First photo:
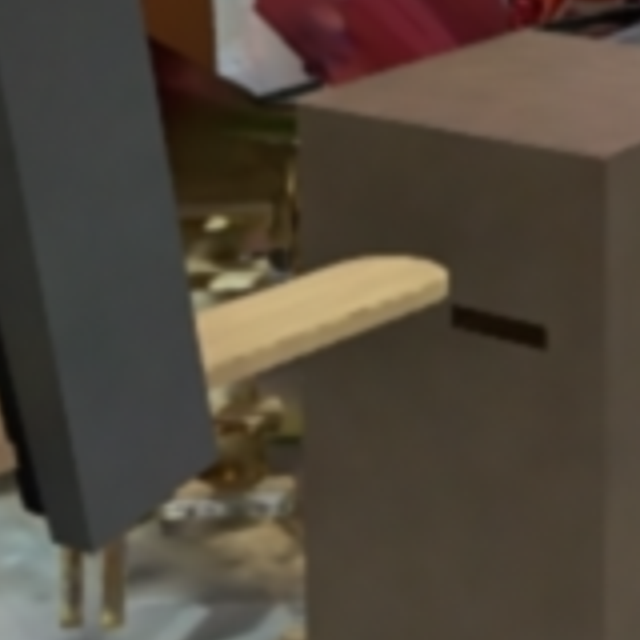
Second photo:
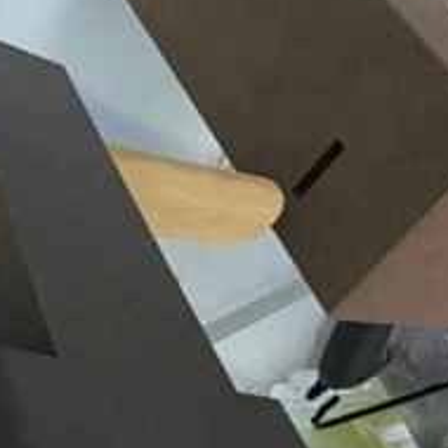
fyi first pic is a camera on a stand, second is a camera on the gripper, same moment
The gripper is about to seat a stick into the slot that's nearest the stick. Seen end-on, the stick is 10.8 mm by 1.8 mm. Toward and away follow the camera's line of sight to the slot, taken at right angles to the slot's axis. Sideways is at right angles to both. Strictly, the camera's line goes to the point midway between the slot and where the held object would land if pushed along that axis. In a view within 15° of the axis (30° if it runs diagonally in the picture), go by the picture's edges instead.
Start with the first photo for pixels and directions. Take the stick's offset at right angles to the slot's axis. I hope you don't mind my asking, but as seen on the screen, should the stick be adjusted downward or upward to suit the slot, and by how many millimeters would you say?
Downward, 8 mm
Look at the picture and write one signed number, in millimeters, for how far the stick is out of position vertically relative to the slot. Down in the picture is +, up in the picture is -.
-8 mm
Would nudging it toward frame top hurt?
Yes
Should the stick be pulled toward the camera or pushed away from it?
pushed
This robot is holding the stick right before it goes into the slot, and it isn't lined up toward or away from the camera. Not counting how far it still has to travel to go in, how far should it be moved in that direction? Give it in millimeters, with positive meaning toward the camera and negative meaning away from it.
-8 mm
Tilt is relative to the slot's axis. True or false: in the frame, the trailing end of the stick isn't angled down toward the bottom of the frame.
True
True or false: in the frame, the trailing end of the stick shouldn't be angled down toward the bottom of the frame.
False
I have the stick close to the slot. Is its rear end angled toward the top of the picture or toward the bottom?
Top
